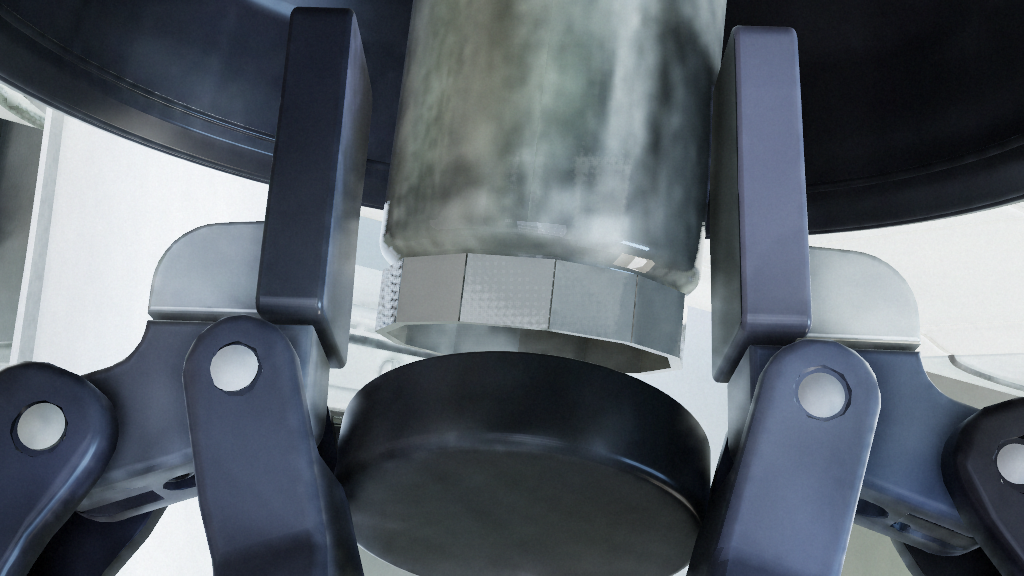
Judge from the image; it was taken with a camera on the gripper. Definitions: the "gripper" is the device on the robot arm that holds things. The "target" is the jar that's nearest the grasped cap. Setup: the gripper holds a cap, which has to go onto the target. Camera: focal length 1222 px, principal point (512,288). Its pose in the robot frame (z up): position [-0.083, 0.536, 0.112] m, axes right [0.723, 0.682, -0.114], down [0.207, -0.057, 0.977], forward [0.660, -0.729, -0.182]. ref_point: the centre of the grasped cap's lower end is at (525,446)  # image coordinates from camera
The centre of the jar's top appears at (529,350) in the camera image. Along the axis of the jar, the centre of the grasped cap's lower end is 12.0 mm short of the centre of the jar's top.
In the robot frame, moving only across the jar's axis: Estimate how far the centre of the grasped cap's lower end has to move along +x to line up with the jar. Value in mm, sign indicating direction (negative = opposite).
0.8
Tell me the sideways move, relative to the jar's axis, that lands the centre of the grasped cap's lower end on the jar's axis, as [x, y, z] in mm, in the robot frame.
[0.8, -1.9, 0.0]
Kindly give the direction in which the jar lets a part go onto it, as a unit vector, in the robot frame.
[0.00, 0.00, -1.00]
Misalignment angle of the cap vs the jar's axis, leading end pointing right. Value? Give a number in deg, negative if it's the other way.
-1
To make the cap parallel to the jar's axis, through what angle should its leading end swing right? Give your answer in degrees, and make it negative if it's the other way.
1
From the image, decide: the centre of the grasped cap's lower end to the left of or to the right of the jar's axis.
right
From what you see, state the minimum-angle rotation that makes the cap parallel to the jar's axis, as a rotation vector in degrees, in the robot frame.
[18, 16, 0]
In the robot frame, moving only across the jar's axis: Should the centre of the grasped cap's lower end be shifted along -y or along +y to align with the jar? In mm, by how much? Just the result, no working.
1.9 mm -y
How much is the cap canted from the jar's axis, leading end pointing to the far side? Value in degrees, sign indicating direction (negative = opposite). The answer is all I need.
24
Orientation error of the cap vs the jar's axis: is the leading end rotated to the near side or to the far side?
far side
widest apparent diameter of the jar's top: 307 px
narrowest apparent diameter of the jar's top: 42 px
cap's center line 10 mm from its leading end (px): (517,522)
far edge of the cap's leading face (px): (517,520)
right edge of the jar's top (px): (683,368)
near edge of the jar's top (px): (531,327)
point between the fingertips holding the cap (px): (541,46)
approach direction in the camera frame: [0.11, -0.98, 0.18]
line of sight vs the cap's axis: 63°
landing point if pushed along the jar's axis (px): (536,349)
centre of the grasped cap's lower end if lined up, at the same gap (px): (518,446)
